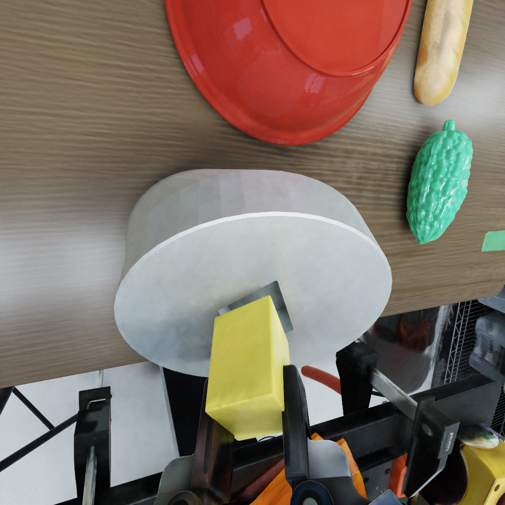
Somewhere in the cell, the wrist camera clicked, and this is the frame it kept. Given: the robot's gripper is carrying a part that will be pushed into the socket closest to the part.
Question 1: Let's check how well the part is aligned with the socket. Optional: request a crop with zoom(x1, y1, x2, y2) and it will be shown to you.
zoom(150, 260, 360, 470)
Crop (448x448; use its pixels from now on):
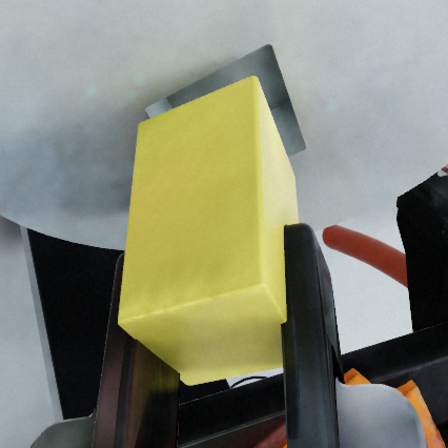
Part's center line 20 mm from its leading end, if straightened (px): (233, 241)
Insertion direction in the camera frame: [-0.12, -0.70, 0.71]
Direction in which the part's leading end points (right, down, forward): [-0.01, -0.71, 0.71]
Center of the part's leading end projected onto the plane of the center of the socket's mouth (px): (218, 131)
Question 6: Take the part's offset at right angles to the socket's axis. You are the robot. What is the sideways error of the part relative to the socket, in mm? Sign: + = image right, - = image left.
-2.8 mm
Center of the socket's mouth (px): (230, 129)
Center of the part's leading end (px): (220, 150)
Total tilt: 6 deg
